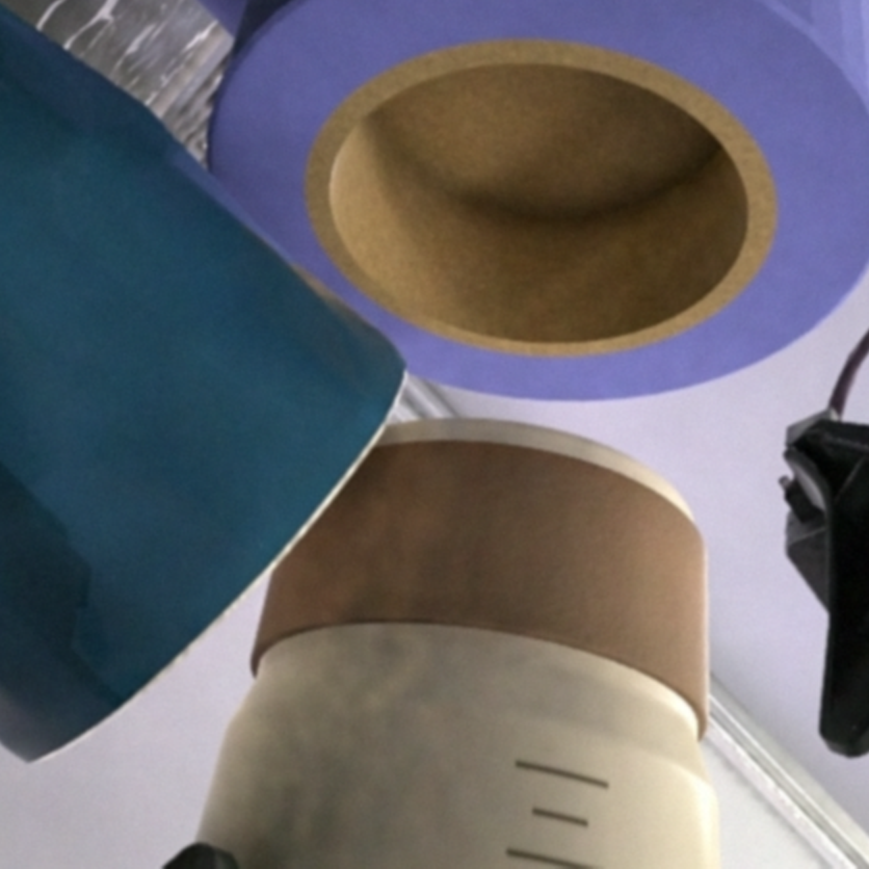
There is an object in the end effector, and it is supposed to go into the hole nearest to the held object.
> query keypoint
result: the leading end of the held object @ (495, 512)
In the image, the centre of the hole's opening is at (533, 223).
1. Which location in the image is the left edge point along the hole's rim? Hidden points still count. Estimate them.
(330, 201)
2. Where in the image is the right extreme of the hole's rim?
(743, 245)
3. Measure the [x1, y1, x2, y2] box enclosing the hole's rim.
[330, 63, 746, 343]
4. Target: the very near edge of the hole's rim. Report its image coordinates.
(552, 64)
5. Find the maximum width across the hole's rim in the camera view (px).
419
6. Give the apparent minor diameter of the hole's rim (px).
277
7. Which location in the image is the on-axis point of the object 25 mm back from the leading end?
(478, 657)
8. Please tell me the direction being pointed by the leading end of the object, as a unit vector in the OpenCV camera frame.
[0.15, -0.84, 0.53]
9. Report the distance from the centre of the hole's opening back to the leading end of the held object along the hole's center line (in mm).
44.7
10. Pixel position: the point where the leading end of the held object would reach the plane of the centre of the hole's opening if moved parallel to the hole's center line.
(521, 298)
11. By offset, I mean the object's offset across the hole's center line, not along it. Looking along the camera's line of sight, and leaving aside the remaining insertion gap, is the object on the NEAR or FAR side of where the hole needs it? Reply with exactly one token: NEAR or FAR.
FAR
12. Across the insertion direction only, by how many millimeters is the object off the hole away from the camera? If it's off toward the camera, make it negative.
+21.4 mm
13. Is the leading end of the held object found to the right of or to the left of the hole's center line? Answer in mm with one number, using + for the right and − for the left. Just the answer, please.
-0.4
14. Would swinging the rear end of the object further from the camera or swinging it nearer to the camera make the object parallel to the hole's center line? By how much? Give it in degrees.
1° nearer
